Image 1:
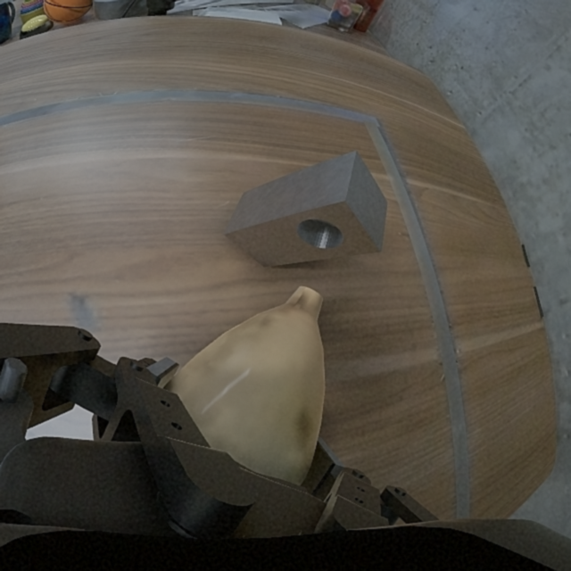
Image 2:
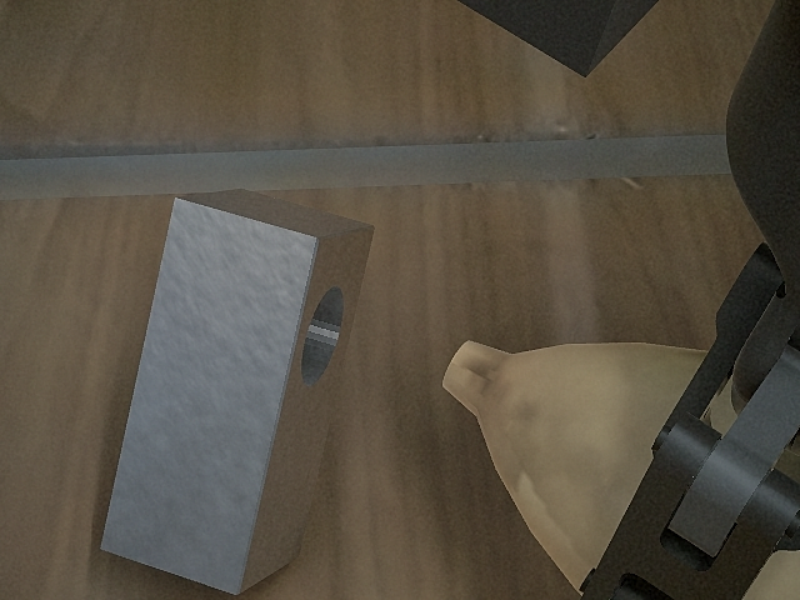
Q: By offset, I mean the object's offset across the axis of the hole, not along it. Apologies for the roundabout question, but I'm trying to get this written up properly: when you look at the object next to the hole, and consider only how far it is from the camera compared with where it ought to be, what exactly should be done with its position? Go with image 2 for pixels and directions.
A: Move it closer to the camera

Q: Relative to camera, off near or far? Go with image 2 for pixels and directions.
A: Far

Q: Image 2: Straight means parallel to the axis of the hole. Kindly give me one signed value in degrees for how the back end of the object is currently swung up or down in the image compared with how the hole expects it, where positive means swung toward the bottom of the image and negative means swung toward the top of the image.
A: +13°

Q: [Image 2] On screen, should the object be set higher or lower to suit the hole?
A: lower

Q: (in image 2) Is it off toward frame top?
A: Yes

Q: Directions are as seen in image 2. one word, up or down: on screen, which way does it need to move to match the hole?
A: down
